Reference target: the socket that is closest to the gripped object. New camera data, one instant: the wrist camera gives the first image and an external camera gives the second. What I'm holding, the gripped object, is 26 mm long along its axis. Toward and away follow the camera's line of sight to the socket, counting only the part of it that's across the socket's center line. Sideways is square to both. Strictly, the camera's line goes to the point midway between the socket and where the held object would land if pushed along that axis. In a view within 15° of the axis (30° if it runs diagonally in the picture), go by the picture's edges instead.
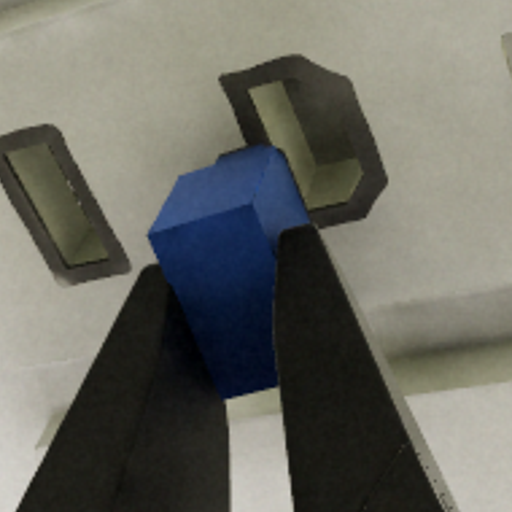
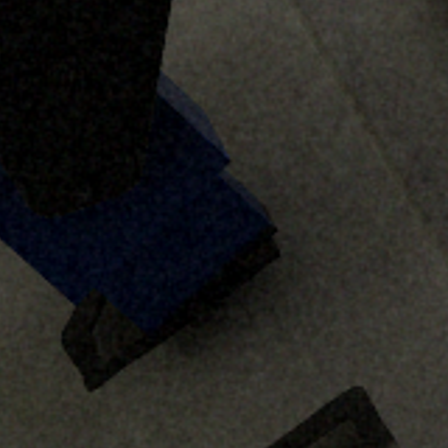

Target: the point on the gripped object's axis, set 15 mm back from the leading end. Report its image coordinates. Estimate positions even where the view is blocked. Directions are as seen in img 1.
[253, 258]

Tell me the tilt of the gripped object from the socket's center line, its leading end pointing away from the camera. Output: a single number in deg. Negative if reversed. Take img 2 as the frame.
-8

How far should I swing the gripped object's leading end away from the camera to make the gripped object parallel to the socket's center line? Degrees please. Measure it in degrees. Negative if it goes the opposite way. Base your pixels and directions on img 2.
8

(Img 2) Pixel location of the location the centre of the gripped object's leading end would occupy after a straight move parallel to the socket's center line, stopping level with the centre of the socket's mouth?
[224, 288]

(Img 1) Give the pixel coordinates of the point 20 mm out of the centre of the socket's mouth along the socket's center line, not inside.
[274, 239]

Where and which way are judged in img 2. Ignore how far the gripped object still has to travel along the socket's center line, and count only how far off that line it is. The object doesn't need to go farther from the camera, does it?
Yes, it does.

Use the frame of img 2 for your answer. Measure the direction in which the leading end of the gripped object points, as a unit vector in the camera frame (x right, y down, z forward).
[0.67, 0.60, 0.43]

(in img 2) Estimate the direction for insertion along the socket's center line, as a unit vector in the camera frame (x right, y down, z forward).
[0.54, 0.63, 0.56]

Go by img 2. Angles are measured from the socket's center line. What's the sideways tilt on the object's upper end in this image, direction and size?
Left, 7°

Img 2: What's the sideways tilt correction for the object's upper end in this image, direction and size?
Right, 7°

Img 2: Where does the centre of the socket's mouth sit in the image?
[163, 284]

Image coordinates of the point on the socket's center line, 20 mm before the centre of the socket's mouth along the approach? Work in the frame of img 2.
[58, 160]

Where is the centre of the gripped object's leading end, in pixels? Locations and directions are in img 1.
[272, 205]

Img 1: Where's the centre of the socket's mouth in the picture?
[310, 145]

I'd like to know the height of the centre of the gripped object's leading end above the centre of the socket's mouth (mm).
3.1 mm

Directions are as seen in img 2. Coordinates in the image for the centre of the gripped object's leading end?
[208, 269]

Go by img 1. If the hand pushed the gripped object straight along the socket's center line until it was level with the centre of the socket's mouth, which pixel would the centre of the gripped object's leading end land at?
[278, 191]

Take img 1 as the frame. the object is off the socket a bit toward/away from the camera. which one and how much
away, 8.1 mm

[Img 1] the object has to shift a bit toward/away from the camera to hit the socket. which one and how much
toward, 8.1 mm
